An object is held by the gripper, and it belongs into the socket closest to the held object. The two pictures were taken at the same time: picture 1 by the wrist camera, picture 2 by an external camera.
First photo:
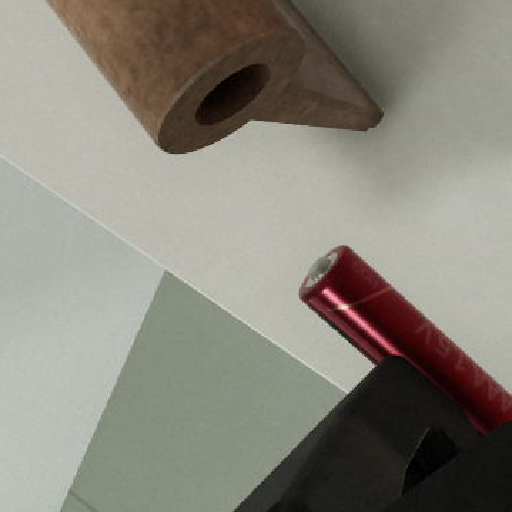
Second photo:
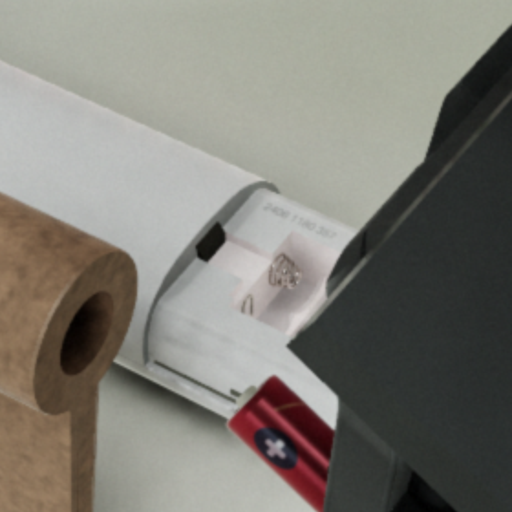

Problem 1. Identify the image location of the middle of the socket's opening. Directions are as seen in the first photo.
[233, 95]
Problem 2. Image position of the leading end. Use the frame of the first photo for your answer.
[315, 264]
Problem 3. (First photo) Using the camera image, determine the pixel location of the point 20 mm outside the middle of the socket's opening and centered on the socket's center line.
[314, 196]
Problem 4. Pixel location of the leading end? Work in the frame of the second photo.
[243, 393]
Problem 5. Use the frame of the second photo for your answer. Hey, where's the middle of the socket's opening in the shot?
[87, 333]
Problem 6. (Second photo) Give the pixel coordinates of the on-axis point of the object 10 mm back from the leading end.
[294, 441]
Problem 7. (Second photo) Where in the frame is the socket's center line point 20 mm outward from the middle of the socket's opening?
[199, 388]
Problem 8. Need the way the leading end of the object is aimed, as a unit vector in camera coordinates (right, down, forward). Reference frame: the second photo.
[-0.72, -0.69, -0.04]
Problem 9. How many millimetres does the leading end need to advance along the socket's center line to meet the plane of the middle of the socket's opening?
29.4 mm
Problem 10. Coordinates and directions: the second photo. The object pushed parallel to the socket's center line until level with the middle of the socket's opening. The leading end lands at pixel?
[72, 309]
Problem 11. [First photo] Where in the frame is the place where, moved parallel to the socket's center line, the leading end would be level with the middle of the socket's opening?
[191, 107]
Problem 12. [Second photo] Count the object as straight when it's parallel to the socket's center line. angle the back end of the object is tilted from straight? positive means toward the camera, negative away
-22°
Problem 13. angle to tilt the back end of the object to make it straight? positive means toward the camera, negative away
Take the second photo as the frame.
+22°
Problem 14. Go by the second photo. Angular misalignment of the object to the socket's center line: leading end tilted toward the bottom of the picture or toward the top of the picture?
Up
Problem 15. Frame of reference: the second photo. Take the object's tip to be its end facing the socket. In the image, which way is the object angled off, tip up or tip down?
Tip up
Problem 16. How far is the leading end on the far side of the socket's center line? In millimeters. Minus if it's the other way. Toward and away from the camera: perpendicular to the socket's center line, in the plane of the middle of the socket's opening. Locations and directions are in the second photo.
-8.2
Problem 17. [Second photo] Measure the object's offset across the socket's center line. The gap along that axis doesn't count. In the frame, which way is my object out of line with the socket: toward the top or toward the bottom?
top
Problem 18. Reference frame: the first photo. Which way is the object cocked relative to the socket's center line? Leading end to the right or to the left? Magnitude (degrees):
Left, 9 degrees
